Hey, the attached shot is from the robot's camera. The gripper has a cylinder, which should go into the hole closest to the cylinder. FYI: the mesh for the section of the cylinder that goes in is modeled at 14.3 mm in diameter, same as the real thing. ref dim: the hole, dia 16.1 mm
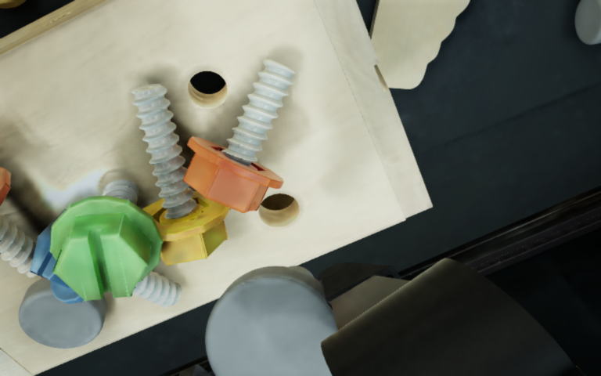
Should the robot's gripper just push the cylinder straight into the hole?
Not yet. Swing the cylinder's back end 8 degrees right and 31 degrees farther from the camera, pivoting on its leading end. Shift the cylinder 2 mm left and 1 mm closer to the camera. Then slide it straight in.
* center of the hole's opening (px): (279, 210)
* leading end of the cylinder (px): (295, 286)
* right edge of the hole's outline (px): (299, 207)
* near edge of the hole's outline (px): (276, 193)
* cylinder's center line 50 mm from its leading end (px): (275, 337)
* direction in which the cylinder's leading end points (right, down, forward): [0.09, -0.07, 0.99]
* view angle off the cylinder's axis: 15 degrees

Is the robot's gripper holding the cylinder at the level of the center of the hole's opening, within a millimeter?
no
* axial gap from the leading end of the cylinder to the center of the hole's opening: 42 mm
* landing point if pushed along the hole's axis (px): (283, 211)
